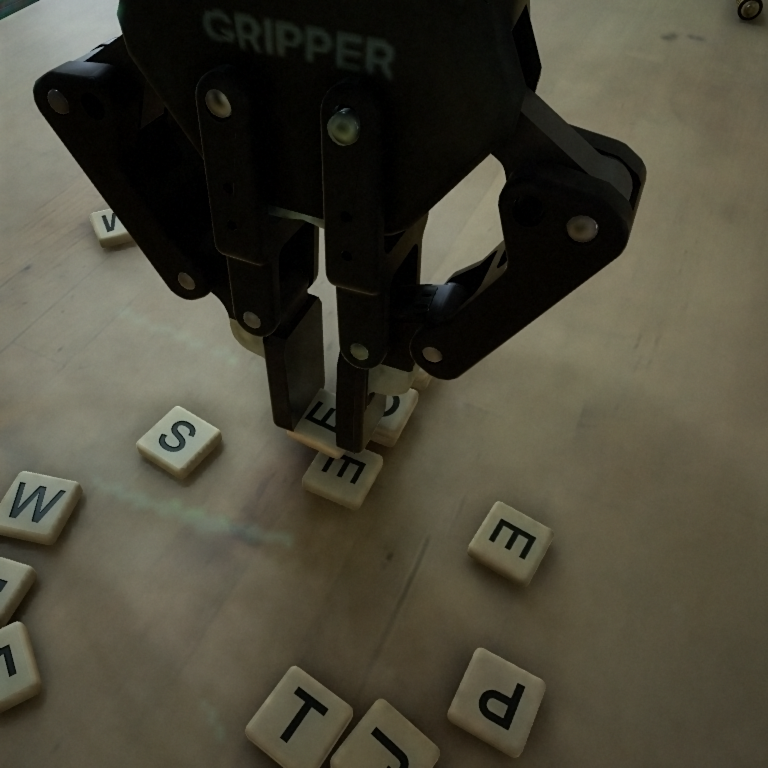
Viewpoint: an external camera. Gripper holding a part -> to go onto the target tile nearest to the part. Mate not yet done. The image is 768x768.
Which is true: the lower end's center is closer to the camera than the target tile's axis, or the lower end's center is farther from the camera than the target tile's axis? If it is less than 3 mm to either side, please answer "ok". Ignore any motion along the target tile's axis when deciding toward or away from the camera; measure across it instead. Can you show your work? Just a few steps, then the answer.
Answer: Lower end at x=328, y=426, target tile at x=343, y=467
Gap along the axis ≈ 4.7 mm
Pushed straight on, it lands at x=329, y=435
Its miss has a component of 32.5 px farther from the camera
Scale that way ≈ 2.73 px/mm
Offset = 32.5 / 2.73 = 11.9 mm
Final answer: farther

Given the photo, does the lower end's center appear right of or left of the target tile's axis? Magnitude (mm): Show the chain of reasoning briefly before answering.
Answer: Lower end at x=328, y=426, target tile at x=343, y=467
Gap along the axis ≈ 4.7 mm
Pushed straight on, it lands at x=329, y=435
Its miss has a component of 13.4 px left
Scale that way ≈ 3.29 px/mm
Offset = 13.4 / 3.29 = 4.1 mm
Final answer: left, 4.1 mm

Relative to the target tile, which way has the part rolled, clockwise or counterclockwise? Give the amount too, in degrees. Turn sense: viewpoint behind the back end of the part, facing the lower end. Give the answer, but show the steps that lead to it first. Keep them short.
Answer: Across its lower end, its midline runs from x=302, y=414 to x=355, y=438
Matched to the target tile, that would run from x=301, y=416 to x=356, y=437
So it's rolled about 5° clockwise
Final answer: clockwise, 5°

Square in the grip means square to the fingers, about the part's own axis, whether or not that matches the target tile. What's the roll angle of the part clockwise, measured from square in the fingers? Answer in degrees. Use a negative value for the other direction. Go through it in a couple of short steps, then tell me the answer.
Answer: Across its lower end, its midline runs from x=302, y=414 to x=355, y=438
Square in the fingers, that would run from x=300, y=416 to x=357, y=436
So it's rolled about 6° clockwise
Final answer: 6
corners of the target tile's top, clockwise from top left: x=329, y=432, x=385, y=455, x=357, y=505, x=299, y=480
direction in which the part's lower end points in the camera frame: [-0.02, 0.67, 0.74]
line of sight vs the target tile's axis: 33°
